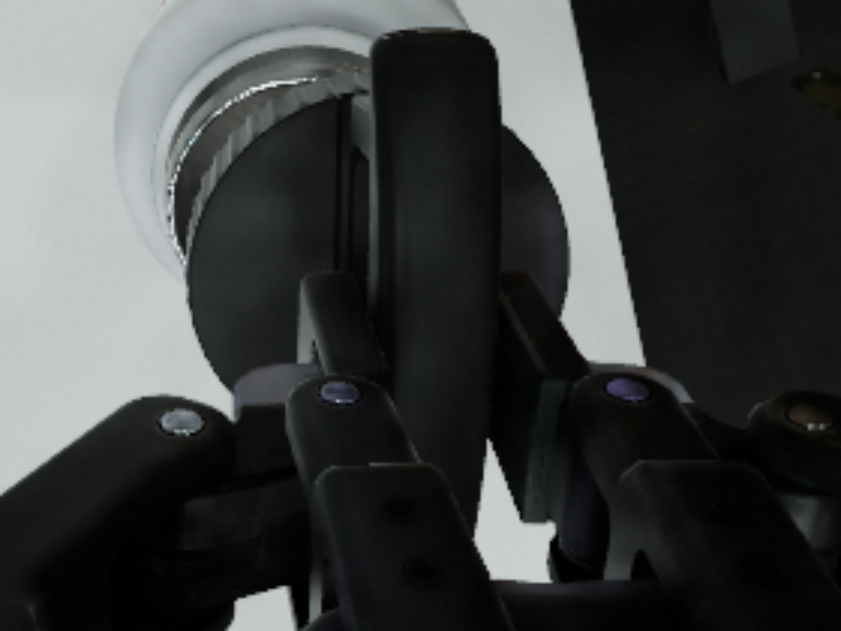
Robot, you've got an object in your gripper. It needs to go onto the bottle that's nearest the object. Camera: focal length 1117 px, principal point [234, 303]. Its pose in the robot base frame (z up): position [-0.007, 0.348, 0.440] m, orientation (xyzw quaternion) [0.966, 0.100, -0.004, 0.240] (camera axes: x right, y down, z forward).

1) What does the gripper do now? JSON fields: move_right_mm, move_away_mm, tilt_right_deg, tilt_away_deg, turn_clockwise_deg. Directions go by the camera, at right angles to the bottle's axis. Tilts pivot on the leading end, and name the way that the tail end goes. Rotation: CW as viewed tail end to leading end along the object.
{"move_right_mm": -10.5, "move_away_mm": -3.3, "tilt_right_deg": -6, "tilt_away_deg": 6, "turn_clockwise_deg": 0}
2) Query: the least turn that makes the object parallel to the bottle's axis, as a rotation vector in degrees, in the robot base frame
[8, -4, 0]
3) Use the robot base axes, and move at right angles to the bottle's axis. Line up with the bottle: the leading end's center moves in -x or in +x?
-x
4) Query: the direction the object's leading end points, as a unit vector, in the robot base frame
[-0.08, -0.14, -0.99]
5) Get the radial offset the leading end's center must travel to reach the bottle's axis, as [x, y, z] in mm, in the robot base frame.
[-11.0, 0.2, 0.0]
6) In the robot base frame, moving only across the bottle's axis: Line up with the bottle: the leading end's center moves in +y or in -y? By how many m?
0.0002 m +y
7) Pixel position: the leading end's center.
[361, 244]
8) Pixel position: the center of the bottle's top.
[306, 213]
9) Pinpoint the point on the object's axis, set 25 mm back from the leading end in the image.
[382, 287]
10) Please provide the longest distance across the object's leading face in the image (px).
349
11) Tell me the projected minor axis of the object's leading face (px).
325
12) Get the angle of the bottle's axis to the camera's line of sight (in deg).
23
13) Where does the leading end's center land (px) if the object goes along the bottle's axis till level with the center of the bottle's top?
[359, 225]
